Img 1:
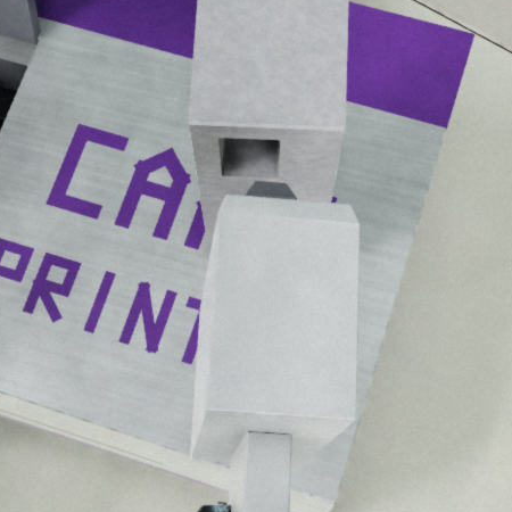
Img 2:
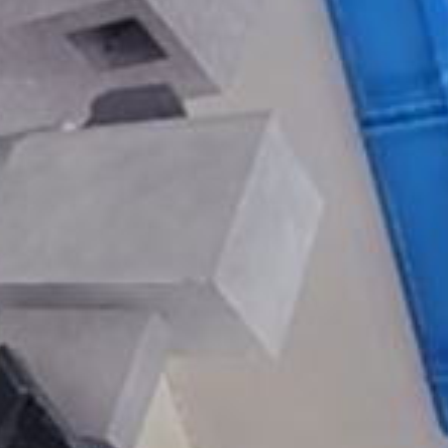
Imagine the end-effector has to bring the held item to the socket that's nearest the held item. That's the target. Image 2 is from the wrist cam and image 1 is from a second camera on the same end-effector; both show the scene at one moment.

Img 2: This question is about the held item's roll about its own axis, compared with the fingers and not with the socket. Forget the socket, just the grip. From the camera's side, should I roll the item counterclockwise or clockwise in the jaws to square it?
counterclockwise
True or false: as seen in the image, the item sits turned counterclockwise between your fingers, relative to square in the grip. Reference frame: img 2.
False
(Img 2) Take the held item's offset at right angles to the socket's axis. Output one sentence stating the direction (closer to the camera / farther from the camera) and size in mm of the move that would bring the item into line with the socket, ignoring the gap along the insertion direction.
Move it 5 mm farther from the camera.
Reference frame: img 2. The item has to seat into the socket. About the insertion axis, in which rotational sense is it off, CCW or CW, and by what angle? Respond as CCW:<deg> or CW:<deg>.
CW:6
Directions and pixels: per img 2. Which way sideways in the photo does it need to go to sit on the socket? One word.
left
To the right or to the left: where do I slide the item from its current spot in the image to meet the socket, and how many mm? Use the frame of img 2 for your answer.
To the left, 8 mm
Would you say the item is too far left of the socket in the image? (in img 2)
No
